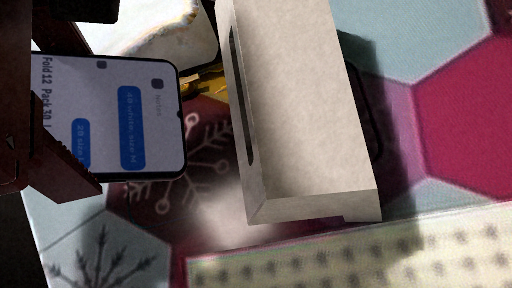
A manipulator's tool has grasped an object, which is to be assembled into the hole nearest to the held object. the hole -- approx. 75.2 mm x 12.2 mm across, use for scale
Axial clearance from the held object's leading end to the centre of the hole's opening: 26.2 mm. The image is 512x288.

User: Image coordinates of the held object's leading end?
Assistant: x=182, y=118
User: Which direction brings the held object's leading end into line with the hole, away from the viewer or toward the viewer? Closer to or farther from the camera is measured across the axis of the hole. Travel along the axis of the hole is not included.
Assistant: Toward
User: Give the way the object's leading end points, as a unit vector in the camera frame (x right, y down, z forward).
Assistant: [0.93, 0.01, 0.36]
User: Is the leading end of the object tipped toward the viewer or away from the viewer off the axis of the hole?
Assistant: Away
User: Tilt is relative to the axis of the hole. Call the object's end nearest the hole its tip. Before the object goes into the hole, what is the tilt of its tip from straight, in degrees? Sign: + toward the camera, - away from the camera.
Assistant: -7°
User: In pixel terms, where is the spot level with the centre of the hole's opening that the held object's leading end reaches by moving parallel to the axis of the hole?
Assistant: x=229, y=115
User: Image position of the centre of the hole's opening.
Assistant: x=240, y=93
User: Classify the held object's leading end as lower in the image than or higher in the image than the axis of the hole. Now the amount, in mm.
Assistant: 11 mm lower
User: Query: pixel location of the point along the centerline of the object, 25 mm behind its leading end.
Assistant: x=135, y=116
